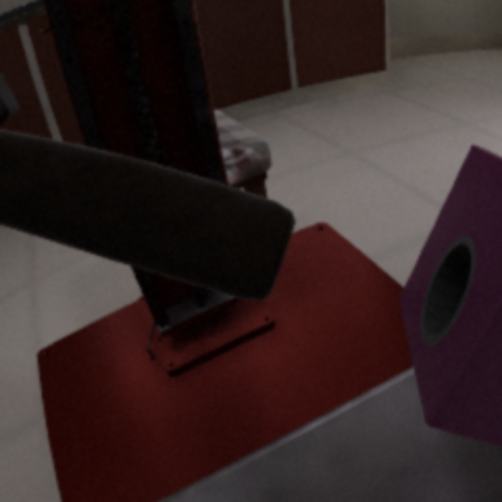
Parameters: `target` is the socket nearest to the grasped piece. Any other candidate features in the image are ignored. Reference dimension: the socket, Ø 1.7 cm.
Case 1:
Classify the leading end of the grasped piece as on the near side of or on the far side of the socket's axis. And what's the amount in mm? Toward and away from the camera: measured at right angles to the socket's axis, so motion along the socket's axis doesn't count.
3.6 mm to the near side
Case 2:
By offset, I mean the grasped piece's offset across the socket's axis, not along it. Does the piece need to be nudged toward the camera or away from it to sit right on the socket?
Away from it
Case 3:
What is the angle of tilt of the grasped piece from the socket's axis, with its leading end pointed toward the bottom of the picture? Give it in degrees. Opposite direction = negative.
0
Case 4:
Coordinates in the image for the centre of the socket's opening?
(445, 289)
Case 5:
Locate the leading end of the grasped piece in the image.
(283, 257)
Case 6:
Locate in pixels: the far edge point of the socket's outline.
(431, 285)
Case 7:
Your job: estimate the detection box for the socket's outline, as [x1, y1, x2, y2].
[423, 244, 470, 336]
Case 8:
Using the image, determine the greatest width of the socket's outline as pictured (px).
98
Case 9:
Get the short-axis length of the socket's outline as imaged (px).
33
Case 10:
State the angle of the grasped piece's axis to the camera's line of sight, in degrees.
89
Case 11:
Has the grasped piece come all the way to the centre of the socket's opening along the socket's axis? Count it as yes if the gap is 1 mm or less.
No
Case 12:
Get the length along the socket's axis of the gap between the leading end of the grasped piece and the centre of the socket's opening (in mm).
27.7
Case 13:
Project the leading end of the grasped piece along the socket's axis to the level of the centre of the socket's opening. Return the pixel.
(444, 314)
